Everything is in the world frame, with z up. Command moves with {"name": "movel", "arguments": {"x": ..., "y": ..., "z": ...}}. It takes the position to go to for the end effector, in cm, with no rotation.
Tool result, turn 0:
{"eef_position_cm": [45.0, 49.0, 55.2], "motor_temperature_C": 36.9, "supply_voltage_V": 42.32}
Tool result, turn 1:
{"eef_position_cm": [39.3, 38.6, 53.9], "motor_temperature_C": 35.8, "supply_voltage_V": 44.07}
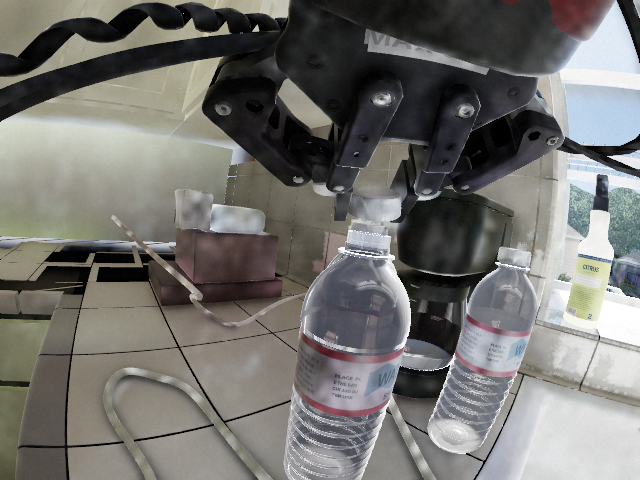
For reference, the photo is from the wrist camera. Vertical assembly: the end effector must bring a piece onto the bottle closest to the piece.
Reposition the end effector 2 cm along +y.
{"name": "movel", "arguments": {"x": 39.3, "y": 40.6, "z": 53.9}}
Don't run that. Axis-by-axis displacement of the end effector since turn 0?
[-5.7, -10.4, -1.3]
